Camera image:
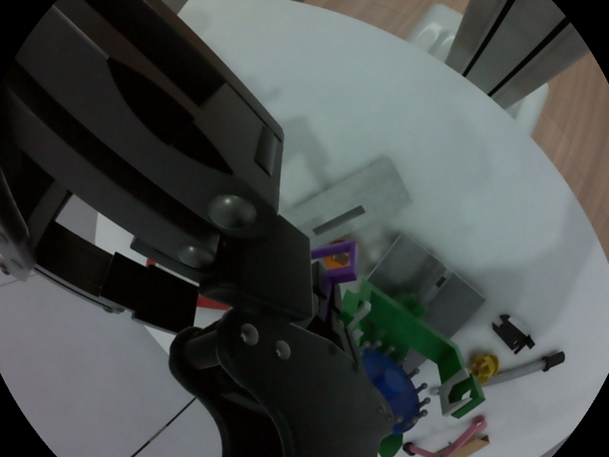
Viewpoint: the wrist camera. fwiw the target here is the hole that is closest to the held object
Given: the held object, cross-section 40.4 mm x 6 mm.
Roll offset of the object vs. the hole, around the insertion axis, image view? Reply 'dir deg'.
cw 12
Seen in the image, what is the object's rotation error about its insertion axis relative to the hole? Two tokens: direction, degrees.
clockwise 12
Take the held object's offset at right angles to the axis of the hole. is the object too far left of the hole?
yes
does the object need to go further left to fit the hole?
no
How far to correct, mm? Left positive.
-6 mm
